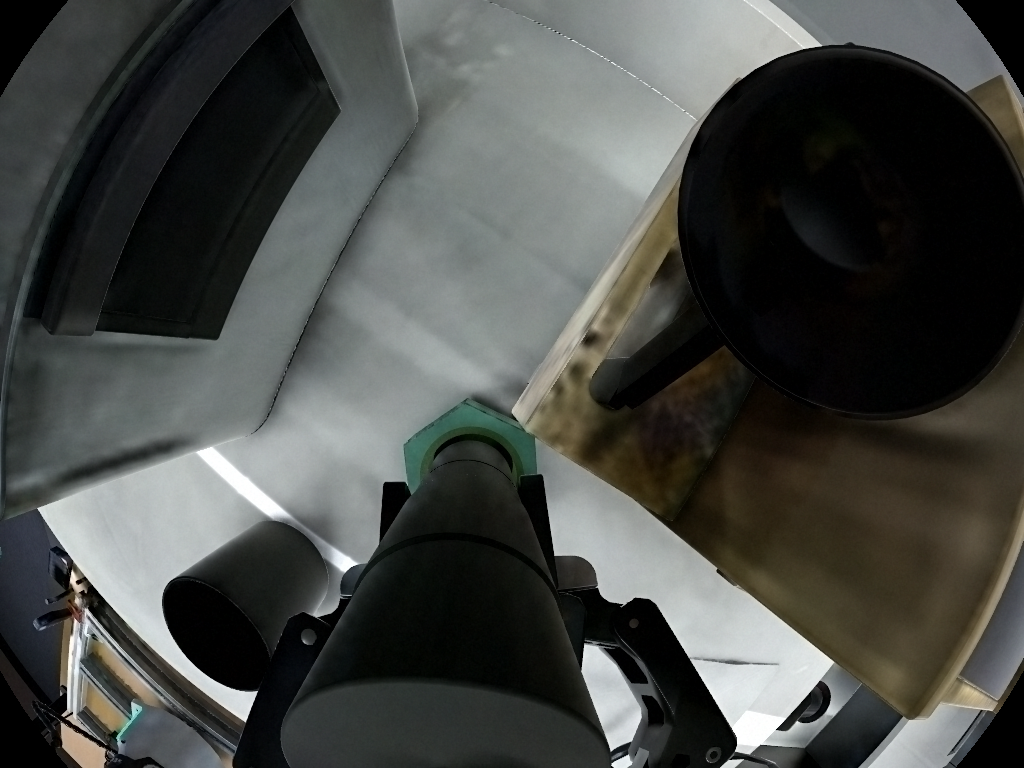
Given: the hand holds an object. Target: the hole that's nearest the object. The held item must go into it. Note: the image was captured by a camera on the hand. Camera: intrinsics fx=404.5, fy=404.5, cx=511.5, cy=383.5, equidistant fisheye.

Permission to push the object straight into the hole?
Yes. It's lined up and straight, so guide it straight in.
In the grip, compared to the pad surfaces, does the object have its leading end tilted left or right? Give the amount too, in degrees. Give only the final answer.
1.1° right
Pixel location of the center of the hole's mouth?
(471, 478)
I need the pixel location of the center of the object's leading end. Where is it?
(470, 481)
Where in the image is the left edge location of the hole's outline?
(427, 473)
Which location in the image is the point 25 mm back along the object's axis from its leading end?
(468, 496)
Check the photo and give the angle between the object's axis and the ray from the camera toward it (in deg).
14.0
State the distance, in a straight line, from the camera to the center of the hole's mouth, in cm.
18.5 cm
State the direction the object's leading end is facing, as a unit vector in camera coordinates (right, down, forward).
[-0.08, 0.00, 1.00]
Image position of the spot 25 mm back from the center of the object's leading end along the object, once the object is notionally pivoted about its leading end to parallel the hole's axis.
(468, 497)
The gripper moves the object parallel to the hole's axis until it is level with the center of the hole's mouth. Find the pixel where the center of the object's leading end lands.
(470, 480)
